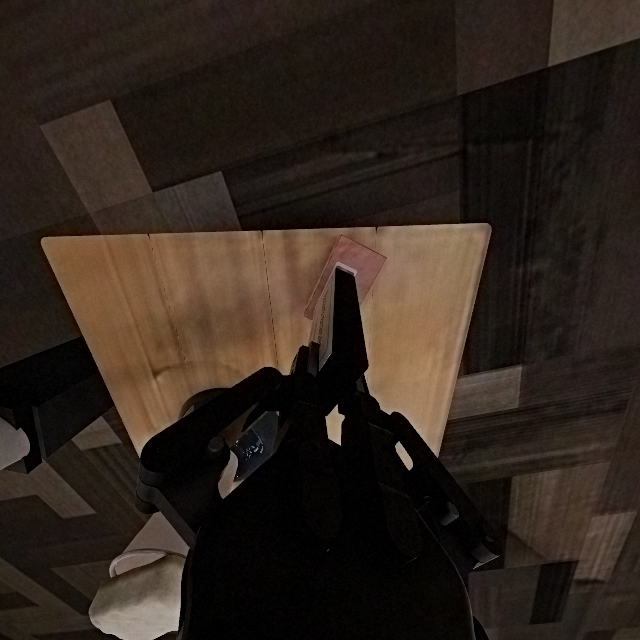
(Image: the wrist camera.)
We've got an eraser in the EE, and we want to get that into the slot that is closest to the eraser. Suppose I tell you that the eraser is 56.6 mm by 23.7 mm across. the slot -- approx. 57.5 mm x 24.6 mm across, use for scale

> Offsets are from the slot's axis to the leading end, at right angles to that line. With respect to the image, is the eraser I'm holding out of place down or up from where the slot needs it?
up

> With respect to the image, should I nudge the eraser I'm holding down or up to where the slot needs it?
down

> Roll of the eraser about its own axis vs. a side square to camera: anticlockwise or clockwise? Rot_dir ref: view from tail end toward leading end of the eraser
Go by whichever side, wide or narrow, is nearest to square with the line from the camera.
Clockwise

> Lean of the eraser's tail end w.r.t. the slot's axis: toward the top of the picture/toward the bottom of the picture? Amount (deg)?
Down, 13°

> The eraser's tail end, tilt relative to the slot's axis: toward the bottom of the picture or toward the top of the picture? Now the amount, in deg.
Down, 13°

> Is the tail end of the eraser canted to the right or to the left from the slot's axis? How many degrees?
Left, 4°

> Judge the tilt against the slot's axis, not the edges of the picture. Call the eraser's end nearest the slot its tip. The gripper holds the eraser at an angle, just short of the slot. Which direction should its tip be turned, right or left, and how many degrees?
Left, 4 degrees

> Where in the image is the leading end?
(333, 292)

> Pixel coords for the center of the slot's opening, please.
(335, 290)

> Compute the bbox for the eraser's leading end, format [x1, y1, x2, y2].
[314, 266, 355, 315]

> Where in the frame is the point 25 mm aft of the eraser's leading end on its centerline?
(333, 303)

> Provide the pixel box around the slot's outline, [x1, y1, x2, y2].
[317, 264, 354, 313]

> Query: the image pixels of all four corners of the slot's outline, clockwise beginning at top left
(337, 264), (354, 273), (334, 313), (317, 305)

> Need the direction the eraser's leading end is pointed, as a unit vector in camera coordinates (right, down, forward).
[0.08, -0.55, 0.83]

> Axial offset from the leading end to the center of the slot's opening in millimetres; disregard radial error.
Hard to tell from nearly end-on: roughly 10 to 38 mm. A look from the side would help.

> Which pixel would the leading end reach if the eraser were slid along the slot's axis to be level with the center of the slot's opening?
(332, 287)
